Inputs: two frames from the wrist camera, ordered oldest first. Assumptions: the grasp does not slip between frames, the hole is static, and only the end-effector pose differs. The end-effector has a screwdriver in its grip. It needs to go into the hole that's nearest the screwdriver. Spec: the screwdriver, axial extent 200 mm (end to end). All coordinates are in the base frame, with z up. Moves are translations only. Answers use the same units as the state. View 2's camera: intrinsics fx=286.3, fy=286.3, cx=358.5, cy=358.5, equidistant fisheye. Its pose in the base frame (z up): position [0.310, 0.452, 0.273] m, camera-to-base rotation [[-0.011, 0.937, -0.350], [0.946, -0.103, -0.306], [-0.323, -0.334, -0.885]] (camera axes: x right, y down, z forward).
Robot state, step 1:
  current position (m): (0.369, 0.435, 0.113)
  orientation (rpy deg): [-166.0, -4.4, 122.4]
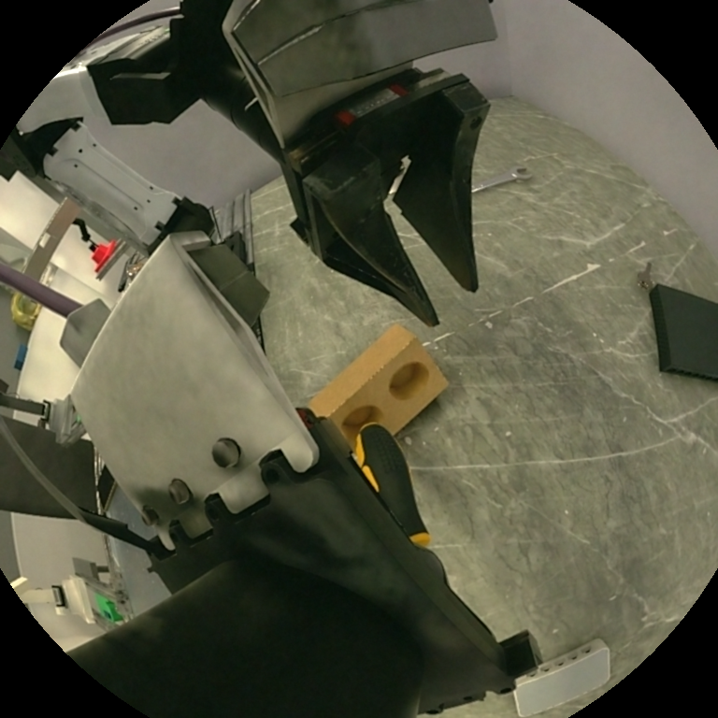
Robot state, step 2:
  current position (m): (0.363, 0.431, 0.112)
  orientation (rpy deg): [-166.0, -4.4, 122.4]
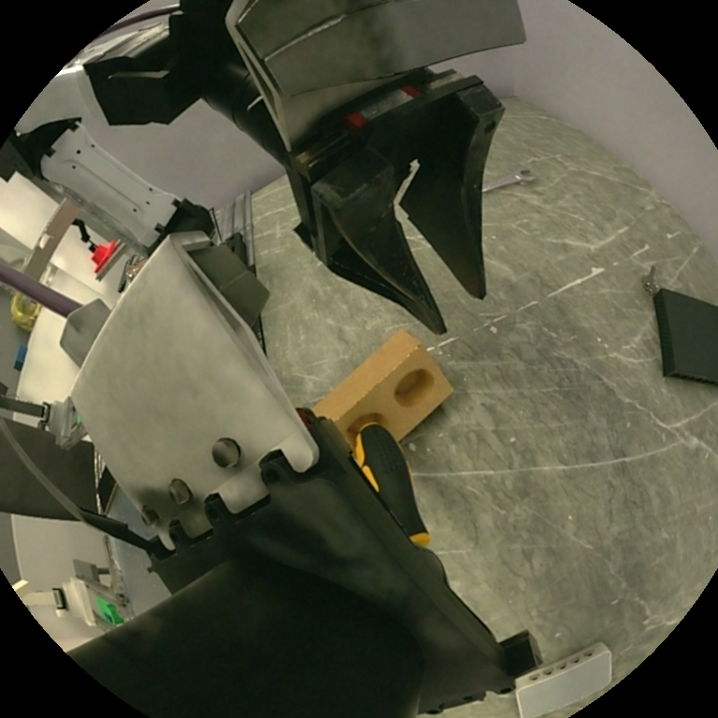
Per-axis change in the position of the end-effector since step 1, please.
(-0.006, -0.004, -0.001)

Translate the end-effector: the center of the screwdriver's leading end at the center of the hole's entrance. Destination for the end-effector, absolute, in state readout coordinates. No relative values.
(0.363, 0.428, 0.109)

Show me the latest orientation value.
[-166.0, -4.4, 122.4]
